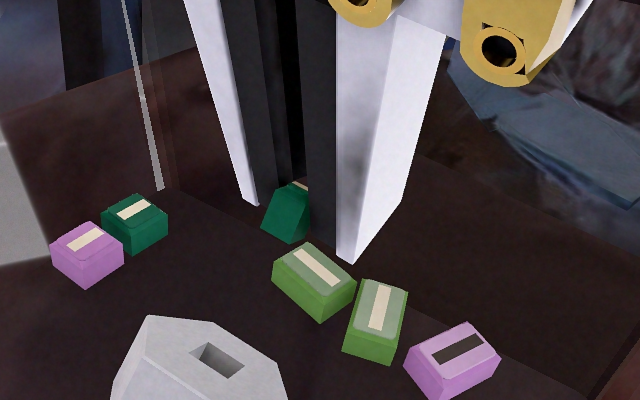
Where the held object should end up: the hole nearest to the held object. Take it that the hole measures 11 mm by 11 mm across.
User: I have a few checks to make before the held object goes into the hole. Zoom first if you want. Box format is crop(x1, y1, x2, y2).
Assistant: crop(100, 50, 450, 400)
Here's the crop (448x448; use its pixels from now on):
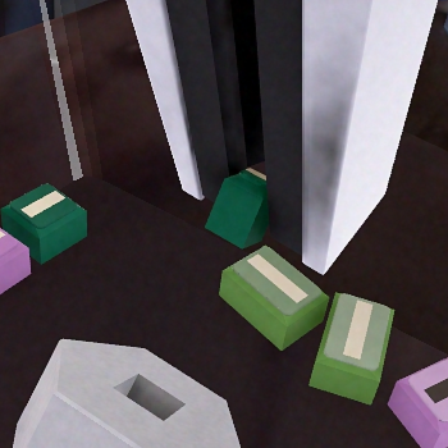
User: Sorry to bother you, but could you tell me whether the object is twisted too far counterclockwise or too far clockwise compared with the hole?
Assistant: Clockwise
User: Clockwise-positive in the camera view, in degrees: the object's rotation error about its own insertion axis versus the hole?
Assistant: 5°
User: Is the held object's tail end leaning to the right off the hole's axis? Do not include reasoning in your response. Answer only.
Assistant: no
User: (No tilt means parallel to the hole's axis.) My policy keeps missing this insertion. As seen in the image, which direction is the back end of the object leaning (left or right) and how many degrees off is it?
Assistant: Left, 5 degrees
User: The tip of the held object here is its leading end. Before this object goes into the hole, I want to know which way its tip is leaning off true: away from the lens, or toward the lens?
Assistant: Away from the lens
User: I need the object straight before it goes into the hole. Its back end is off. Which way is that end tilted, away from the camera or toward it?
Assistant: Toward the camera.
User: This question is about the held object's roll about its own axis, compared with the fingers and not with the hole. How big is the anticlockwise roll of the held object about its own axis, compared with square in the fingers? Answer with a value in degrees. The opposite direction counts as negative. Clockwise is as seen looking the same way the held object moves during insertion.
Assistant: +3
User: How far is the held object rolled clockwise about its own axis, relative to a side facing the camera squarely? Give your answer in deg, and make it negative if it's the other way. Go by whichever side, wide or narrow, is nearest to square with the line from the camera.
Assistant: +20
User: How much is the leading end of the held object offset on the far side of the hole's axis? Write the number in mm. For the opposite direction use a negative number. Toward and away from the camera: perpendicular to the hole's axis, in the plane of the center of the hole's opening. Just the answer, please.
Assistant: -1.7
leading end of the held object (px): [233, 234]
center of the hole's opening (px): [150, 396]
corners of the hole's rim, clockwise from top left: [112, 387], [138, 373], [186, 404], [163, 421]
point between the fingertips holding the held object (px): [283, 182]
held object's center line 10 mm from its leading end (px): [254, 183]
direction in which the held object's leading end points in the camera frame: [-0.38, 0.89, 0.27]
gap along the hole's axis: 34.1 mm
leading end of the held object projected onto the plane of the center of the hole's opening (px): [147, 398]
